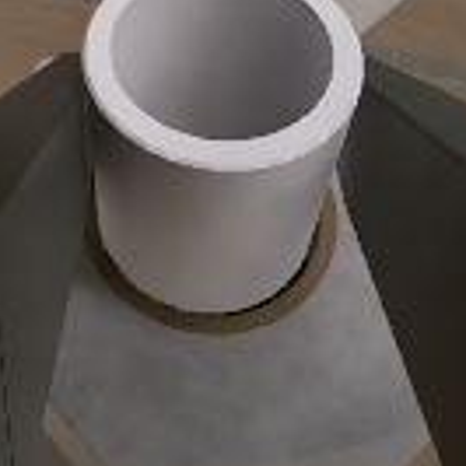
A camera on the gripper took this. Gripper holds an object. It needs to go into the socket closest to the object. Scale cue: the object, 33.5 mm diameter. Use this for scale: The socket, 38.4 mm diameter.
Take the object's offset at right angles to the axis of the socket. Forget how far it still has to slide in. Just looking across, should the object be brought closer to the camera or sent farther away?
farther away
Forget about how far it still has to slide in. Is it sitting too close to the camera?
Yes
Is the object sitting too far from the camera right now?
No
